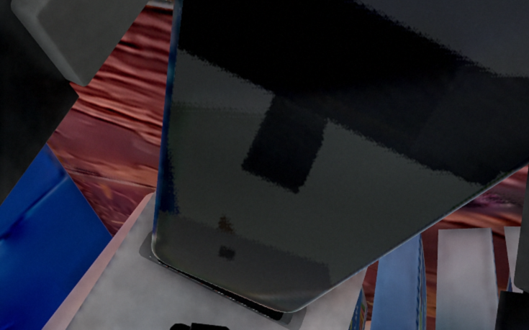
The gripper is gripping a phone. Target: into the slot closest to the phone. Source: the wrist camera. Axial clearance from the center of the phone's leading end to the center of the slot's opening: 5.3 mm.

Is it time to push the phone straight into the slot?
No. Tilt the phone's back end 12 degrees left and 20 degrees down in the image, pivoting on its leading end. Turn it 4 degrees clockwise, as seen from its back end. Then push it straight in.
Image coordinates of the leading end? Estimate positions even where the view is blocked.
(224, 279)
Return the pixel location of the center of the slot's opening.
(223, 279)
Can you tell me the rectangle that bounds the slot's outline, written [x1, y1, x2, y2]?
[147, 234, 297, 327]
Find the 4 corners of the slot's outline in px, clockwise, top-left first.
(161, 234), (297, 302), (288, 327), (147, 256)
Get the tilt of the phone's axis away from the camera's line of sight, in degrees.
25
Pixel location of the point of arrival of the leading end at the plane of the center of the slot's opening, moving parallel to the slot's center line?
(223, 280)
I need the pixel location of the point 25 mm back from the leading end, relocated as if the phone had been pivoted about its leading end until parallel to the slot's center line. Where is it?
(225, 278)
